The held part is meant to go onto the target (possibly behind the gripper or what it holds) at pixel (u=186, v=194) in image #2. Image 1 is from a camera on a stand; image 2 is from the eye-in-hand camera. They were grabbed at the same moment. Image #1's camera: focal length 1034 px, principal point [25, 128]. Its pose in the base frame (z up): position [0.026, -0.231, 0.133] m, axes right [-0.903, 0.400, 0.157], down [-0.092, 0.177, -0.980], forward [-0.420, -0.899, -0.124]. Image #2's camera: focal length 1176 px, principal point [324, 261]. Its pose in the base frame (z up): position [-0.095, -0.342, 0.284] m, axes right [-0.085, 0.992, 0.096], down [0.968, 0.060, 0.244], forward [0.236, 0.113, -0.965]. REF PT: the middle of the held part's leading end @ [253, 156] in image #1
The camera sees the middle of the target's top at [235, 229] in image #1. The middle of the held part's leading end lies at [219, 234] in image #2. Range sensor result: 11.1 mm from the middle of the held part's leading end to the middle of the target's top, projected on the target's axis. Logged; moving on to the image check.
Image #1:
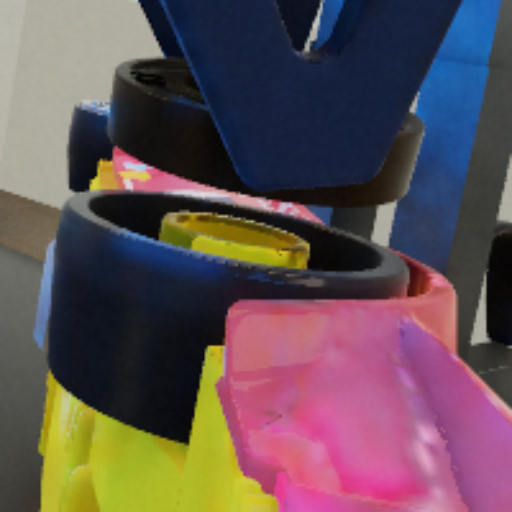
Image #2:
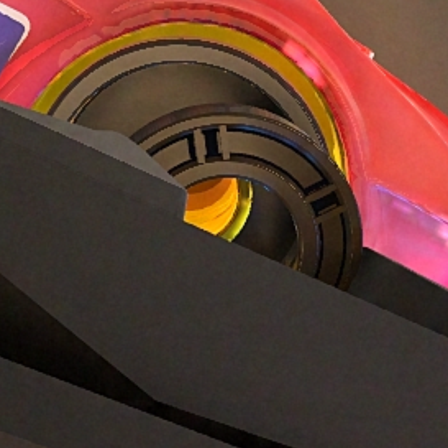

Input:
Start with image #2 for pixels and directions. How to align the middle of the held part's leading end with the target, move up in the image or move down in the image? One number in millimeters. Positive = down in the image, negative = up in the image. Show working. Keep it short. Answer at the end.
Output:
Leading end at [219, 234], target at [186, 194]
Gap along the axis ≈ 11.1 mm
Pushed straight on, it lands at [218, 218]
Its miss has a component of 24.6 px down in the image
Scale that way ≈ 6.43 px/mm
Offset = 24.6 / 6.43 = 3.8 mm
Answer: -3.8
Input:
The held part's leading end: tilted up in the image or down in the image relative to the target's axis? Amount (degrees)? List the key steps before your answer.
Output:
Leading end at [219, 234]
10 mm back along its center line: [227, 255]
If it were straight, that would be at [219, 250]
The difference has a component of 5.2 px down in the image
At about 7.13 px/mm, that's 5.2 / 7.13 = 0.7 mm
Its back end leans asin(0.7 / 10) = 4° that way, so its leading end points up in the image
Answer: Up, 4 degrees
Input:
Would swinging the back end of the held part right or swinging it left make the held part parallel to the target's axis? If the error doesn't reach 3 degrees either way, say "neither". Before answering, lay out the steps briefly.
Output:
Leading end at [219, 234]
10 mm back along its center line: [227, 255]
If it were straight, that would be at [219, 250]
The difference has a component of 7.6 px right
At about 7.34 px/mm, that's 7.6 / 7.34 = 1.0 mm
Its back end leans asin(1.0 / 10) = 6° that way, so its leading end points left
Answer: Left
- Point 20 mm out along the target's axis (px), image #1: [262, 85]
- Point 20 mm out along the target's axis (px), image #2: [183, 222]
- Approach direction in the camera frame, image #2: [-0.10, -0.24, 0.97]
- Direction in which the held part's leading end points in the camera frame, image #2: [-0.20, -0.31, 0.93]
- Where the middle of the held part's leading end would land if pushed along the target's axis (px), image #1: [237, 239]
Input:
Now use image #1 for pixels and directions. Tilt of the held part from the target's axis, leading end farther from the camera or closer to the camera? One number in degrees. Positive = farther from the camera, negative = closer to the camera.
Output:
7
